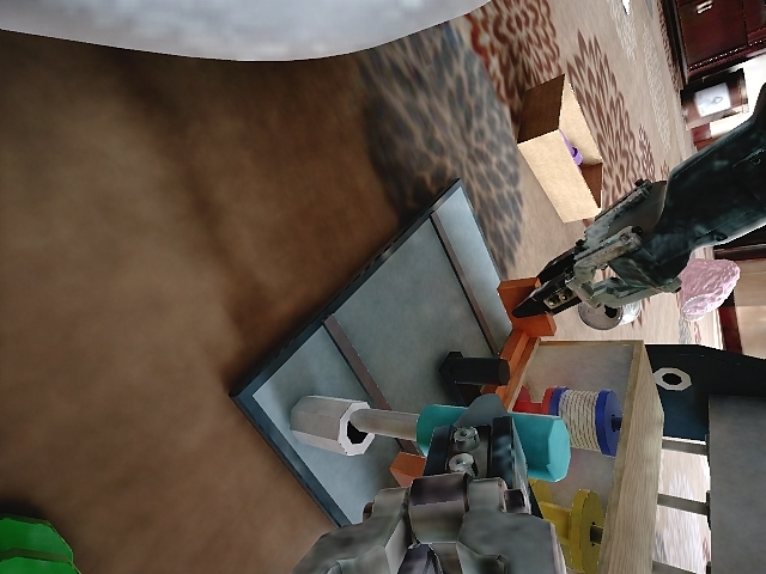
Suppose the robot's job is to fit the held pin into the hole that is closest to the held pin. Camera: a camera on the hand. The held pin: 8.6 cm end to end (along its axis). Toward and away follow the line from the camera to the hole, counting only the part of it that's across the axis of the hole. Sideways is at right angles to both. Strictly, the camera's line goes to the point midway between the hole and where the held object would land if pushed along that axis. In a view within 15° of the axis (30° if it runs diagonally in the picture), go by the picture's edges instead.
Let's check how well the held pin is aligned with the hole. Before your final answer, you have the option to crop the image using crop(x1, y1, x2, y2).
crop(300, 350, 420, 470)
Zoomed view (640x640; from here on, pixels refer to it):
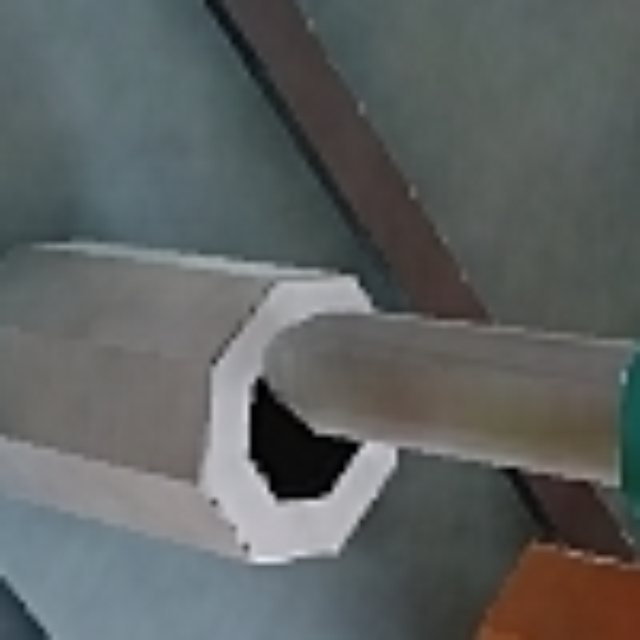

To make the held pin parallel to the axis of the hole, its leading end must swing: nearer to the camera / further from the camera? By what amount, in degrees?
0°

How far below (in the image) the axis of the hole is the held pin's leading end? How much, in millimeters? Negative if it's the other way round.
-4

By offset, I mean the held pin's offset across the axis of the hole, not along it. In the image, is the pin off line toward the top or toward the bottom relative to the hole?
Toward the top

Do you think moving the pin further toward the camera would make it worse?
Yes

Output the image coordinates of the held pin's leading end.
(285, 362)

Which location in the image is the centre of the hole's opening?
(308, 415)

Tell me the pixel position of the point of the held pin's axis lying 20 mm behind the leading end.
(469, 389)

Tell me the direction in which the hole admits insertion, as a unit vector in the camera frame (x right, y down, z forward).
[-0.73, 0.10, 0.68]

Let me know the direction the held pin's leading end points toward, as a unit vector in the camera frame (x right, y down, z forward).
[-0.73, 0.12, 0.67]

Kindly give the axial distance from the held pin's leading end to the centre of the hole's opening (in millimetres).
3

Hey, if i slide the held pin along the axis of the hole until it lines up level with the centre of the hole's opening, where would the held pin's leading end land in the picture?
(262, 358)

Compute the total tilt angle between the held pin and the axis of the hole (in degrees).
1
